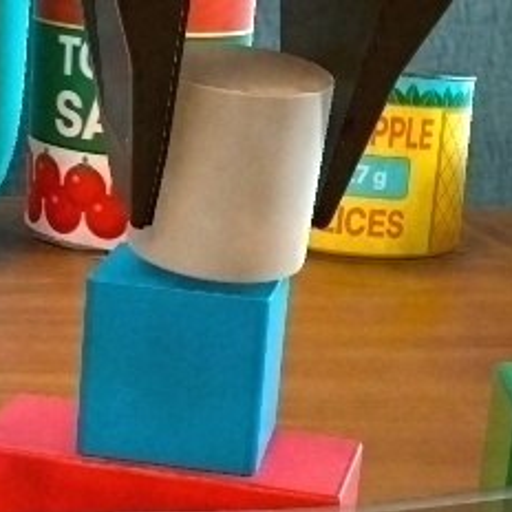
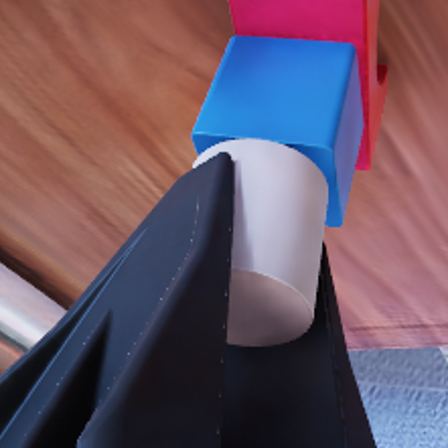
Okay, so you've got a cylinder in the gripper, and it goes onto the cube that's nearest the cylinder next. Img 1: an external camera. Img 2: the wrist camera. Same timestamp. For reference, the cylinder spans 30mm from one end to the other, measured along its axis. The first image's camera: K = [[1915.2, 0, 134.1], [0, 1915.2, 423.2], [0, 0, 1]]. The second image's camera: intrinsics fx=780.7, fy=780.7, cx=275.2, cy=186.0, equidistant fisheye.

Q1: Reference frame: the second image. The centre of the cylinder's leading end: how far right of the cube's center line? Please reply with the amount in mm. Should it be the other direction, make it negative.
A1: -1.9
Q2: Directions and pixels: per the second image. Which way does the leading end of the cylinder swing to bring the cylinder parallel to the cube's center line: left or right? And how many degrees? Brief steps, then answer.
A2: Leading end at (259, 185)
20 mm back along its center line: (243, 266)
If it were straight, that would be at (233, 268)
The difference has a component of 9.3 px right
At about 5.23 px/mm, that's 9.3 / 5.23 = 1.8 mm
Its rear end leans asin(1.8 / 20) = 5° that way, so its leading end points left
So: Right, 5°
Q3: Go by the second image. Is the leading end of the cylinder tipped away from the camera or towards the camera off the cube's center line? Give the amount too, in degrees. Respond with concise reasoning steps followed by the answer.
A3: Leading end at (259, 185)
20 mm back along its center line: (243, 266)
If it were straight, that would be at (233, 268)
The difference has a component of 4.9 px towards the camera
At about 2.33 px/mm, that's 4.9 / 2.33 = 2.1 mm
Its rear end leans asin(2.1 / 20) = 6° that way, so its leading end points away from the camera
So: Away, 6°
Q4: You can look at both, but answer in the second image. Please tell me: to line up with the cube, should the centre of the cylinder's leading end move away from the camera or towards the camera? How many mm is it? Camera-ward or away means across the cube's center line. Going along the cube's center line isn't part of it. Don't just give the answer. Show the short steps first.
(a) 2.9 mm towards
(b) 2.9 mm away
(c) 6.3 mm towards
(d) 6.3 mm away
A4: The second image: leading end at (259, 185), cube at (269, 183)
The first image: leading end at (214, 250), cube at (191, 268)
Let g be the gap along the axis, d the offset away from the second image's camera, and s the offset to the right in the second image
s ≈ -1.9 mm
In the second image it looks 1.0 mm out along the axis: 0.84 g + 0.55 d = 1.0
In the first image it looks 3.4 mm across the axis (right is positive): -0.89 d - 0.45 s = 3.4
Solving: g = 3.1 mm, d = -2.9 mm
So: b
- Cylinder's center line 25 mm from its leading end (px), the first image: (237, 97)
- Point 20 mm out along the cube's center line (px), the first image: (201, 143)
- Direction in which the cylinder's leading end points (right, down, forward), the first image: [-0.12, 0.90, 0.43]
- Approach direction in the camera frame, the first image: [-0.07, 0.95, 0.31]
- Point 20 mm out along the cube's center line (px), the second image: (244, 264)
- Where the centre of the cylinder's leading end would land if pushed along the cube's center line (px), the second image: (263, 173)
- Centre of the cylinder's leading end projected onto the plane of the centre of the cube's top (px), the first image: (213, 269)
